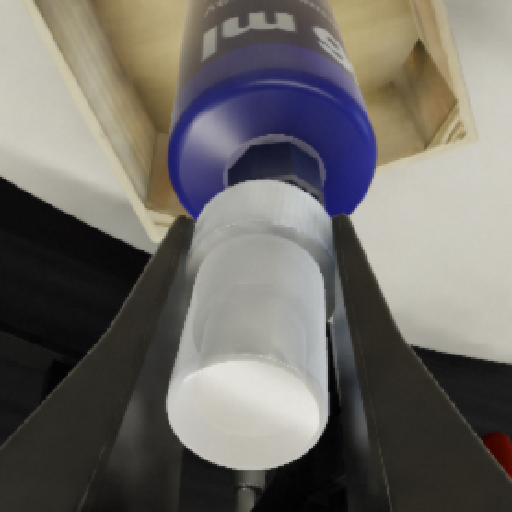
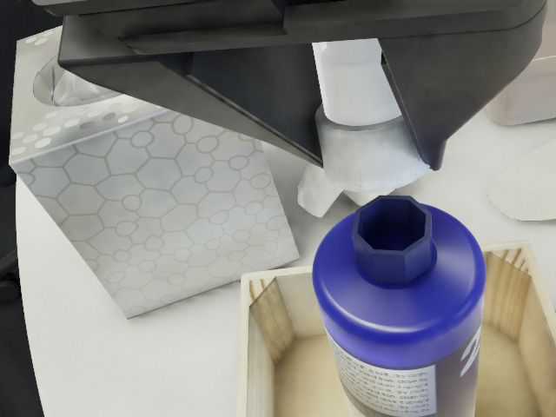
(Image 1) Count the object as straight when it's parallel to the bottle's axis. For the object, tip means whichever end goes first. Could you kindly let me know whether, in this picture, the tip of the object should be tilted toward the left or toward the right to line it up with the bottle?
The tip should be tilted toward the left.

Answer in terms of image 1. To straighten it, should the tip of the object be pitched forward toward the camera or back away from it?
The tip should be pitched forward toward the camera.

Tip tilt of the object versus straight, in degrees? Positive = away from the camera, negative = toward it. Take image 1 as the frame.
+13°

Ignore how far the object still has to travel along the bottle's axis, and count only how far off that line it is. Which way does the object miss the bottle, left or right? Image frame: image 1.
left

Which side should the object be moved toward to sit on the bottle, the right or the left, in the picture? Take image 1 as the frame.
right

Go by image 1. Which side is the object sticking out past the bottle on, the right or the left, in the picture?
left

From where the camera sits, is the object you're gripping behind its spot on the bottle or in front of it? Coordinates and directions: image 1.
In front

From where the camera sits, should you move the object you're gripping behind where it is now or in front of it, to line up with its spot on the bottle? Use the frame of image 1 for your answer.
Behind
